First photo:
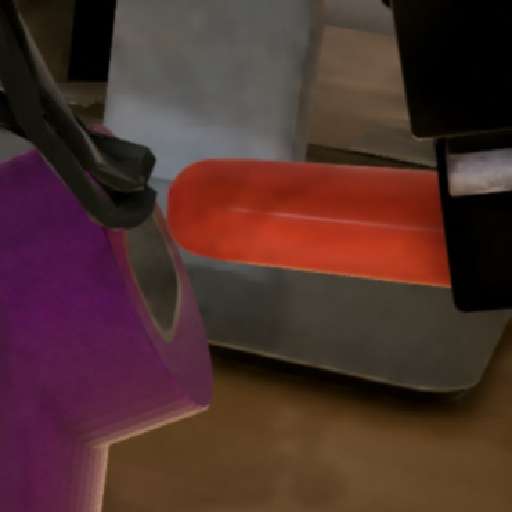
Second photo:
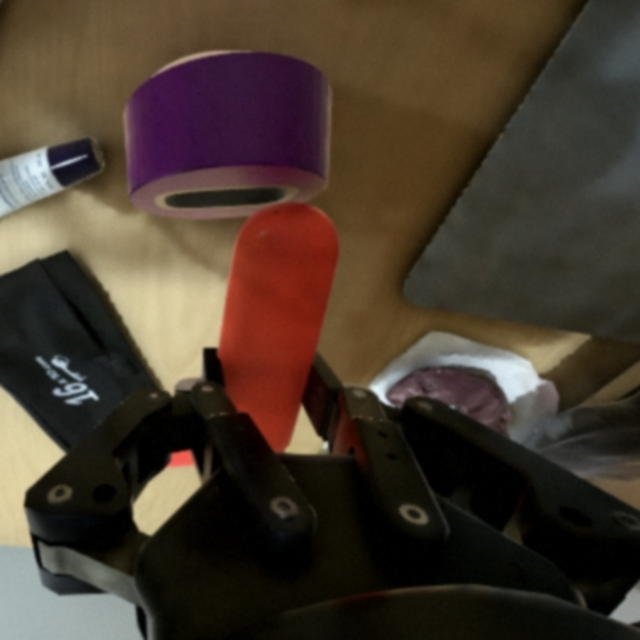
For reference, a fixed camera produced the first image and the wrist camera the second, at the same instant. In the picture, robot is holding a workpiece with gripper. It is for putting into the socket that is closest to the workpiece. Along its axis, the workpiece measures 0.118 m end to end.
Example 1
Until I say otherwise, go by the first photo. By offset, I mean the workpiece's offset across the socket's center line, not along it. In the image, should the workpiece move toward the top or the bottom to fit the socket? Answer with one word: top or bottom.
bottom
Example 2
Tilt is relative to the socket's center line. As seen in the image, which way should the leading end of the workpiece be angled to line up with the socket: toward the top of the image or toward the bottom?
bottom
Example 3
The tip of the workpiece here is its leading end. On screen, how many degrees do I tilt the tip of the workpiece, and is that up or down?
27°, down
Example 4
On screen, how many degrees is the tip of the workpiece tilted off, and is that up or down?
27°, up
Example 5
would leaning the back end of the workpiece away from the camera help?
no
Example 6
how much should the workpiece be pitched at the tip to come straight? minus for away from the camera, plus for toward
-3°
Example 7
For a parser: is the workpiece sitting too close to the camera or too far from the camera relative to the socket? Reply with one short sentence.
It is too far from the camera.
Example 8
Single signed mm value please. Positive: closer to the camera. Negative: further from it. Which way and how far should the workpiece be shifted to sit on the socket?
19.7
